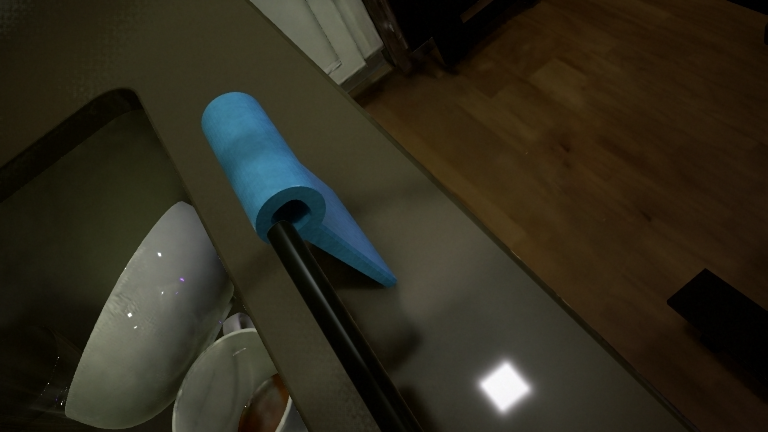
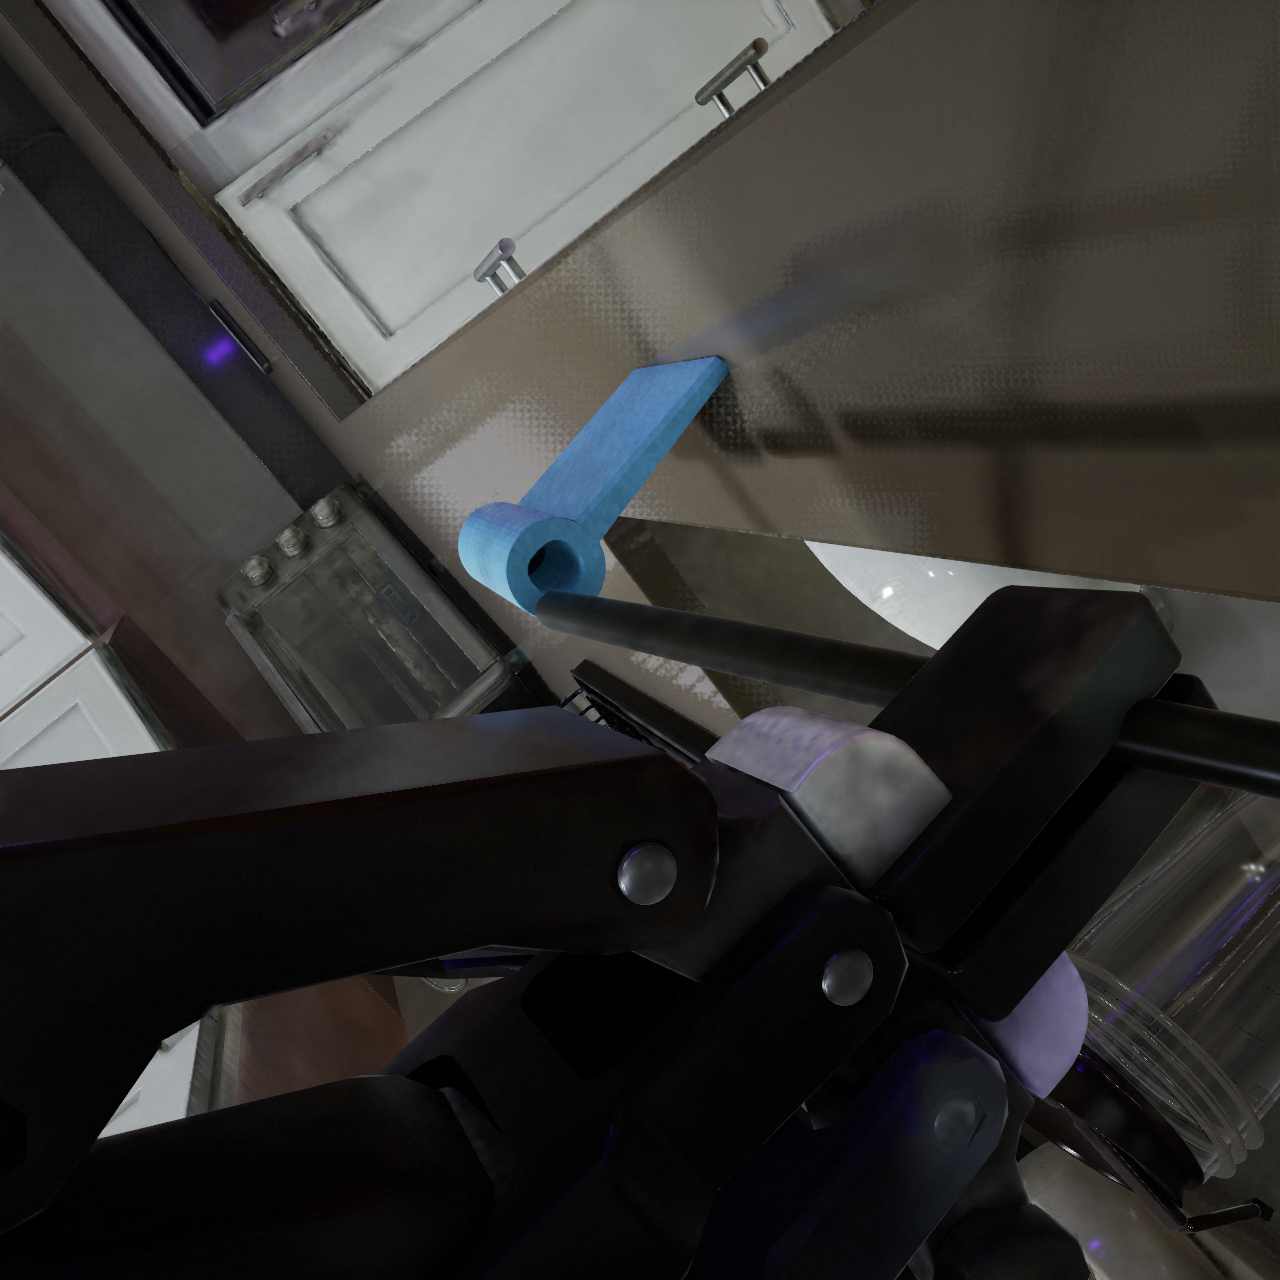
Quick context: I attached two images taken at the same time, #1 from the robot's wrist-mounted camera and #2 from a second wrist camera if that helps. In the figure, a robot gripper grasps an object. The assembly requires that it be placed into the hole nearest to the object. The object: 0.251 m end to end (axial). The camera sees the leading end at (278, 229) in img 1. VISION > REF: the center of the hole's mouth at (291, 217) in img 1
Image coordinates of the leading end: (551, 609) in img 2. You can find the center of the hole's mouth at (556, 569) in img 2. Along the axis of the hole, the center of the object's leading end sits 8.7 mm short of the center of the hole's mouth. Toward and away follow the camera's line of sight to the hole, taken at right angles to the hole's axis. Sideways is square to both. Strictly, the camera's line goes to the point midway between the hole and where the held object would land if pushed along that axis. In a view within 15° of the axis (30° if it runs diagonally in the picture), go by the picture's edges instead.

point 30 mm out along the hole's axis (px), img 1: (331, 282)
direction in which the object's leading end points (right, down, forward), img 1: [-0.50, -0.64, 0.59]
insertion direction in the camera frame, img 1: [-0.46, -0.59, 0.67]
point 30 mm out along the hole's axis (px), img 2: (594, 585)
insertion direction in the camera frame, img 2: [-0.31, -0.16, 0.94]
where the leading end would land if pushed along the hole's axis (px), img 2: (542, 603)
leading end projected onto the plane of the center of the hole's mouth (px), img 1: (268, 211)
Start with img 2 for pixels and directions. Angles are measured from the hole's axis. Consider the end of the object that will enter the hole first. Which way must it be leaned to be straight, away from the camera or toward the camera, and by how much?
Away from the camera, 2°
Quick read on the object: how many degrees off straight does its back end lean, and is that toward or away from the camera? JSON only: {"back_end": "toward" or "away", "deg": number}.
{"back_end": "away", "deg": 2}
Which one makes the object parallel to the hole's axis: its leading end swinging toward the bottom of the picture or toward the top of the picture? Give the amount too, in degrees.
up, 6°
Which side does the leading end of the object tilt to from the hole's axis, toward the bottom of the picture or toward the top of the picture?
down
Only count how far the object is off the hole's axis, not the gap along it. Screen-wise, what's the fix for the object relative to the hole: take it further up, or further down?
Take it further up on the screen.
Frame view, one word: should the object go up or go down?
up
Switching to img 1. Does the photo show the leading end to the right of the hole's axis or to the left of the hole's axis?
left
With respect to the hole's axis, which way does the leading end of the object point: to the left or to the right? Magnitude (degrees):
left, 1°
